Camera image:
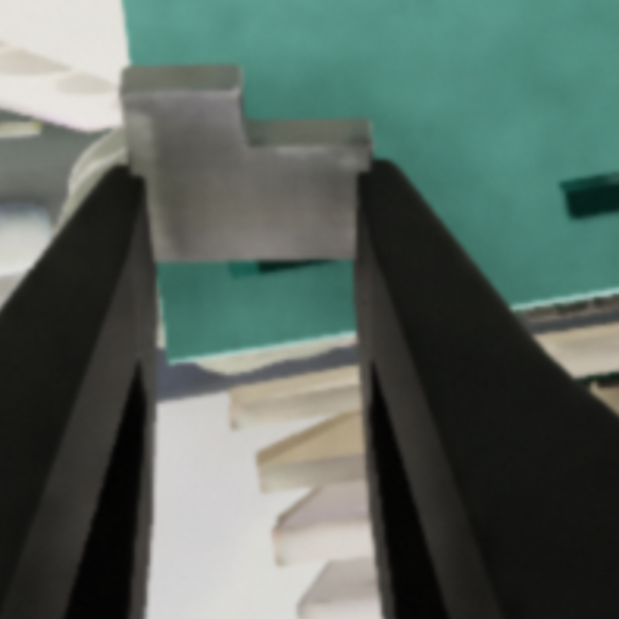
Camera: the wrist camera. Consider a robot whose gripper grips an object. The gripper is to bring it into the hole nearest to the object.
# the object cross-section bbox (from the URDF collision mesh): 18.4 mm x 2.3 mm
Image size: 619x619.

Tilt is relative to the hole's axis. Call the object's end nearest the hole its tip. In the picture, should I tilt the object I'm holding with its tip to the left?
No

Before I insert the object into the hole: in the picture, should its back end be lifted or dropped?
Dropped

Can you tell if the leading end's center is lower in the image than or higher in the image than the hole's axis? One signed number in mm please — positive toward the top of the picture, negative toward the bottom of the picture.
-2

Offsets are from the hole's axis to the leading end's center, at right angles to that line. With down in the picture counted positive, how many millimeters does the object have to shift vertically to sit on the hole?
-2 mm

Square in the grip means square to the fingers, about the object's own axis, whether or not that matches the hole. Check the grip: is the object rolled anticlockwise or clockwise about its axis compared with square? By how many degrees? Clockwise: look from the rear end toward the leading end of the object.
0°

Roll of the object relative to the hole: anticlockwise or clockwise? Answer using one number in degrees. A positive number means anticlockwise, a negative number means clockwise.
-4

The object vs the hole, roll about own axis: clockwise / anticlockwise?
clockwise
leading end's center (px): (254,250)
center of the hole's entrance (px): (322,244)
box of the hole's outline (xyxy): [224, 208, 423, 279]
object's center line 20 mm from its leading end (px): (246,77)
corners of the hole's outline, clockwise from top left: (224,242), (416,208), (423,245), (230,279)
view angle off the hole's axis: 12°
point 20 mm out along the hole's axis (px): (272,233)

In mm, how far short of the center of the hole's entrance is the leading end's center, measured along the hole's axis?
Hard to tell when looking along the axis: probably 23 to 38 mm. A side view would settle it.
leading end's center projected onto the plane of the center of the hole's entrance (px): (326,261)
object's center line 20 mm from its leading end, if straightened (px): (179,238)
